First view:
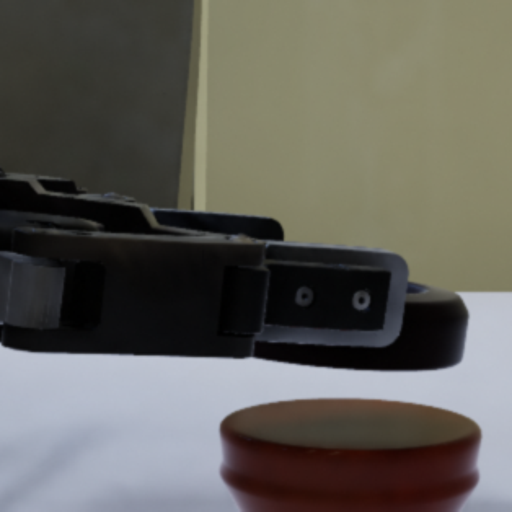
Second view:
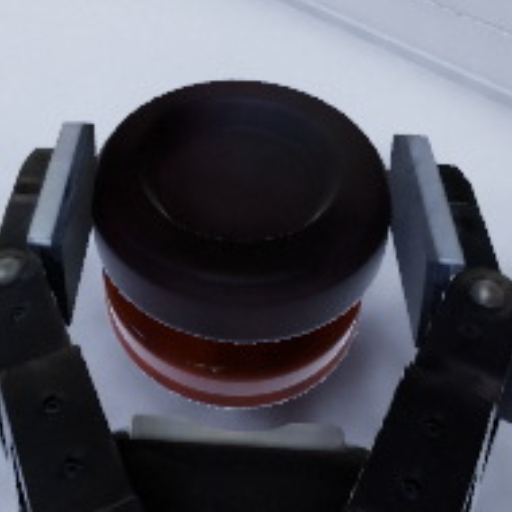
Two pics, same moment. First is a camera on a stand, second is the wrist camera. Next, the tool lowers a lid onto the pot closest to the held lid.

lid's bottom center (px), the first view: (328, 350)
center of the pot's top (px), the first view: (350, 422)
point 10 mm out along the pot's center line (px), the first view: (351, 382)
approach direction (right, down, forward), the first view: [-0.01, 0.99, 0.13]
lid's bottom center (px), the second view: (238, 218)
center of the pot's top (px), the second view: (232, 246)
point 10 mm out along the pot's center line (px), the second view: (233, 219)
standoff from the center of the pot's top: 18.7 mm
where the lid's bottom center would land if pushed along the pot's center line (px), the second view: (236, 271)
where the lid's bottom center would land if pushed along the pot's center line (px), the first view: (327, 425)

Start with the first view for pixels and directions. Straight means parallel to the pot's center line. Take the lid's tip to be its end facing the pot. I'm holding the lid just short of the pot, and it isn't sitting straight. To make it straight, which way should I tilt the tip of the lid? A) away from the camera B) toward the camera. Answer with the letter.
A

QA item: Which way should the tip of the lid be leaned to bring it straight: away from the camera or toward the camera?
The tip should be leaned 3° away from the camera.

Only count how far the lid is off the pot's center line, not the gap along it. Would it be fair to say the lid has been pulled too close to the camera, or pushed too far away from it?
pulled

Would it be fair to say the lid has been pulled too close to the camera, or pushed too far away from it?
pulled

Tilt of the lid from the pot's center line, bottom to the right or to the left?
left

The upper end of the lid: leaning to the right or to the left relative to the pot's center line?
right

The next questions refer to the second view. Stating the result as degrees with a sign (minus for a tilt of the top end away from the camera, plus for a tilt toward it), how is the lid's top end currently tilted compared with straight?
-5°
